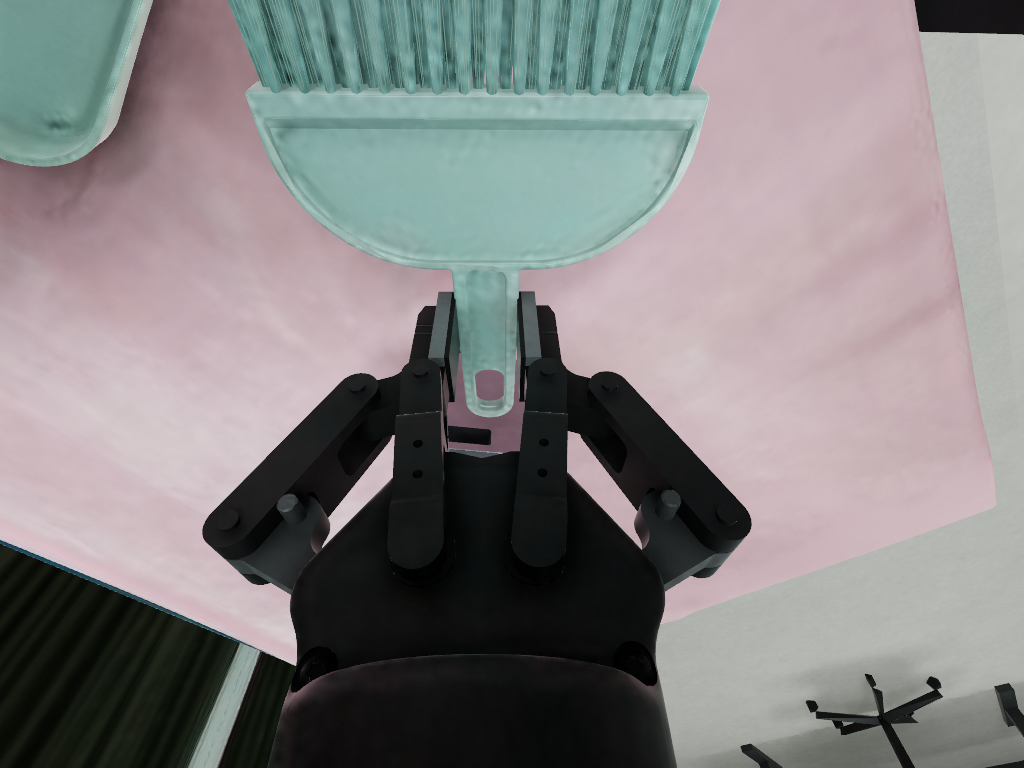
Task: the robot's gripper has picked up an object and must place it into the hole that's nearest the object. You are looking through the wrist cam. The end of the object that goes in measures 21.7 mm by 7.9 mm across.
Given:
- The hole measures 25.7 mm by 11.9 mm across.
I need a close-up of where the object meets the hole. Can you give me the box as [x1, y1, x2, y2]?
[290, 250, 620, 580]
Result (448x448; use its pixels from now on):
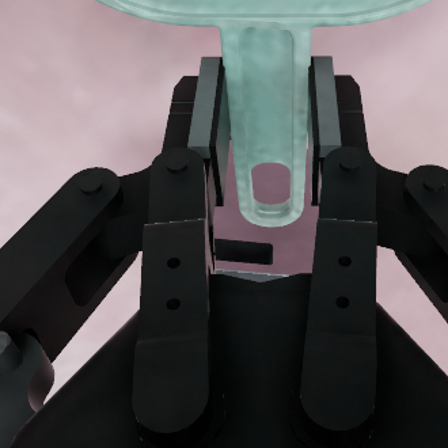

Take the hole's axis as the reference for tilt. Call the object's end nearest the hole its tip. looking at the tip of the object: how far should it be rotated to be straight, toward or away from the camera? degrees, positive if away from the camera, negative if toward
-9°

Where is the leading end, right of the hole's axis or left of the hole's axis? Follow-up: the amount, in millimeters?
right, 9.9 mm

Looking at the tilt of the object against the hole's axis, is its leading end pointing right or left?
right

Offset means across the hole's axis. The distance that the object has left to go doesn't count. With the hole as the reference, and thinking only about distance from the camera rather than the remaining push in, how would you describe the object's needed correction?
Further from the camera

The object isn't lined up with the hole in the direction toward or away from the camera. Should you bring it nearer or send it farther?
Farther

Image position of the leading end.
(272, 219)

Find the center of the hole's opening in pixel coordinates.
(239, 251)

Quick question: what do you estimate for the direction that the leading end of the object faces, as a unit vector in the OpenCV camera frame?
[-0.01, 0.69, 0.72]

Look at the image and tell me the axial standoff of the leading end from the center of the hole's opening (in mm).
27.1 mm

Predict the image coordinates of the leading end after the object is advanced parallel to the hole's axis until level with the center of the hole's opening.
(262, 275)

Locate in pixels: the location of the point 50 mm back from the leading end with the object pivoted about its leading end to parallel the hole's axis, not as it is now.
(293, 93)
